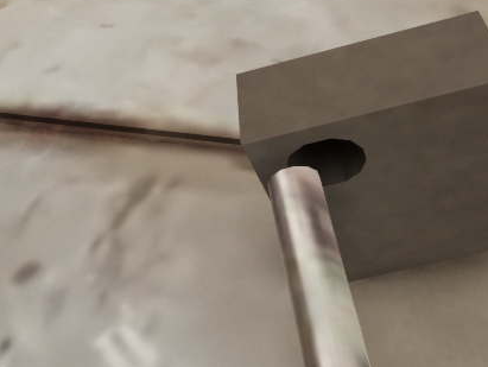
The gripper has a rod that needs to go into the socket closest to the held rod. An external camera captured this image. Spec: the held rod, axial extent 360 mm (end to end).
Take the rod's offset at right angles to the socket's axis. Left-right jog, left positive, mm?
-6.2 mm

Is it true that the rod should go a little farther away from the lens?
Yes

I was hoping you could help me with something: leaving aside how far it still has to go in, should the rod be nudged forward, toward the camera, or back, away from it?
back

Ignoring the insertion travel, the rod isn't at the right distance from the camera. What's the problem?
It's too close to the camera.

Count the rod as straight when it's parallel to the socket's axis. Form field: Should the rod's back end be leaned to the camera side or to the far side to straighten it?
The back end should be leaned 4° to the camera side.

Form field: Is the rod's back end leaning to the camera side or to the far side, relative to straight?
The back end leans 4° to the far side.

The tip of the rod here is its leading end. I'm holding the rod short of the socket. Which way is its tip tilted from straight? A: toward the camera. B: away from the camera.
A
